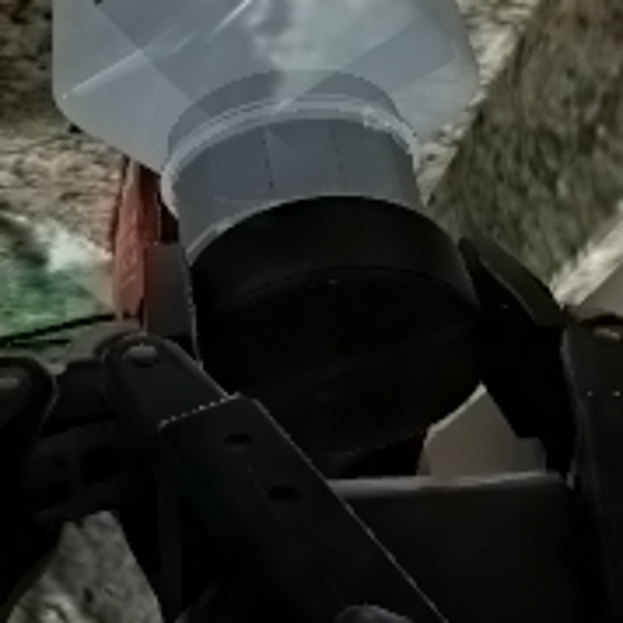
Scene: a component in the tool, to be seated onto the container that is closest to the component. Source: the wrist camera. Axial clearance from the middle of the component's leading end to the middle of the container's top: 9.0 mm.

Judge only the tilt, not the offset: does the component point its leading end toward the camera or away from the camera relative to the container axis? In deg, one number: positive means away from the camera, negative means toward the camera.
16
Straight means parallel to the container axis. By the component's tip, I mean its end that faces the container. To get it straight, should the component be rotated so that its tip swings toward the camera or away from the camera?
Toward the camera
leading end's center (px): [322, 295]
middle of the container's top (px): [304, 255]
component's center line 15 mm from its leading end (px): [334, 360]
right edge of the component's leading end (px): [466, 271]
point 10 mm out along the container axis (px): [312, 301]
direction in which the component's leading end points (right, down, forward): [-0.06, -0.68, 0.73]
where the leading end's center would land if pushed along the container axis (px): [314, 253]
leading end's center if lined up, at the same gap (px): [311, 297]
